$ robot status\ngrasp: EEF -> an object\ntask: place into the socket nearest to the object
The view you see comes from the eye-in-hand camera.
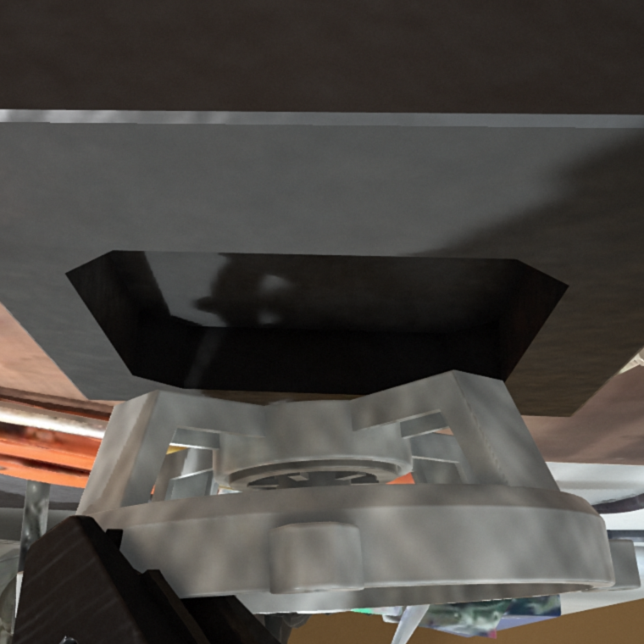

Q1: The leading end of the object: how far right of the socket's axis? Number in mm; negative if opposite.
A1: -0.1

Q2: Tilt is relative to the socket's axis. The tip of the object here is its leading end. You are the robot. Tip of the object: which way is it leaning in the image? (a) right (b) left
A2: b

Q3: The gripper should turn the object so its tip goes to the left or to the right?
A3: So the tip goes to the right.

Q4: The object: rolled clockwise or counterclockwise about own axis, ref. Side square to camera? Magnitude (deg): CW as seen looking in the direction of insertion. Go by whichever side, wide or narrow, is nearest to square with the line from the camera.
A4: 1° counterclockwise

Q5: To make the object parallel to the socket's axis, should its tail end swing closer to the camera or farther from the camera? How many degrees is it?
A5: 1° closer

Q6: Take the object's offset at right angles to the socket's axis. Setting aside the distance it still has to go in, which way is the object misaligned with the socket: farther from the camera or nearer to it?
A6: Farther

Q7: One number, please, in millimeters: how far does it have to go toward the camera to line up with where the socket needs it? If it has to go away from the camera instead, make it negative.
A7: +13.2 mm

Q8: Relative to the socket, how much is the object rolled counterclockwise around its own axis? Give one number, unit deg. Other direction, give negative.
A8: 1

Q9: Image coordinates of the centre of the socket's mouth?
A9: [312, 338]

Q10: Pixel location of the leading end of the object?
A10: [309, 423]

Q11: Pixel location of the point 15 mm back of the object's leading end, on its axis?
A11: [315, 513]

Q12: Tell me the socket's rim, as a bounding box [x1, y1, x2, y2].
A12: [48, 248, 586, 399]

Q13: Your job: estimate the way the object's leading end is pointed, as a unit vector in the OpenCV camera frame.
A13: [-0.04, -0.94, 0.34]

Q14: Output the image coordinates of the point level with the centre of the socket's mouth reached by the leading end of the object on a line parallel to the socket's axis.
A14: [311, 362]

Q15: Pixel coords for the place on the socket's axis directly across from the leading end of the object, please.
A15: [310, 403]

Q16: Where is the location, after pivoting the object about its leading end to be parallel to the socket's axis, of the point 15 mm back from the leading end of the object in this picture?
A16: [306, 513]

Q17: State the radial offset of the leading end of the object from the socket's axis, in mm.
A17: 13.2
